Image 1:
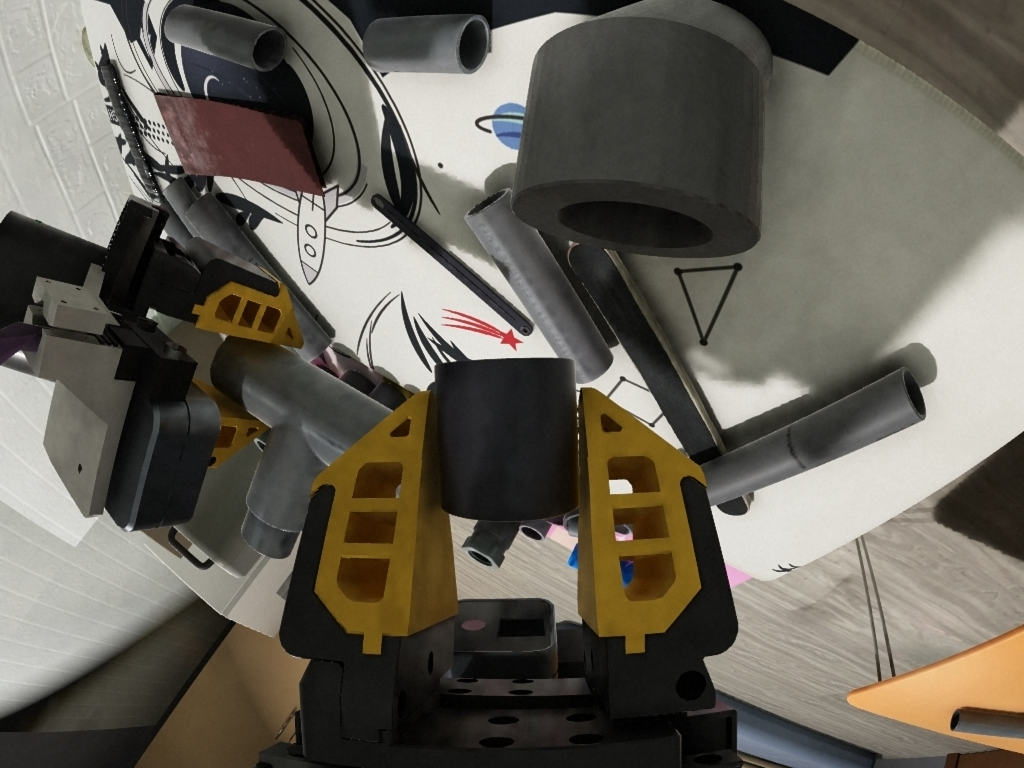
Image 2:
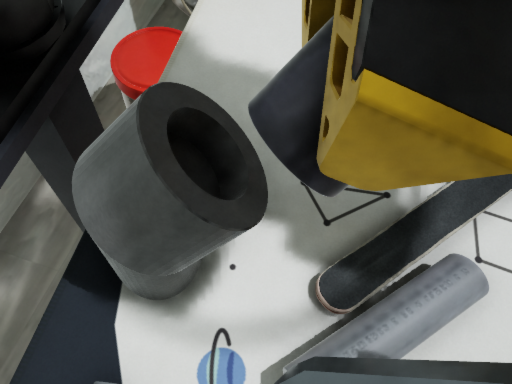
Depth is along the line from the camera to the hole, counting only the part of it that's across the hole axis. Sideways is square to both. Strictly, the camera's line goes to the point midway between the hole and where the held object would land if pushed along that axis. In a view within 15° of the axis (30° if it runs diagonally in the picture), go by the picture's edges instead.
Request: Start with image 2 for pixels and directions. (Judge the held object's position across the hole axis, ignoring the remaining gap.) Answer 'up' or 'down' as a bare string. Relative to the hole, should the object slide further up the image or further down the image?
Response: up

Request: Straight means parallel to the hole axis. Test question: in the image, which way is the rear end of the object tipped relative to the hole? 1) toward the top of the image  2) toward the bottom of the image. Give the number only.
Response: 1

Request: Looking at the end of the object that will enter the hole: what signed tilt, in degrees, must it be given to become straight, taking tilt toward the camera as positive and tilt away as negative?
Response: -9°

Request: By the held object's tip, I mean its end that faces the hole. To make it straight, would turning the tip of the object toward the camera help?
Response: No

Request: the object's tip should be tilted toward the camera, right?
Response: no

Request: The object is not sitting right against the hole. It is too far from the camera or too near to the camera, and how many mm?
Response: Too near to the camera, by 23 mm.

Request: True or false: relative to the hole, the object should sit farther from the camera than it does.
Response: True
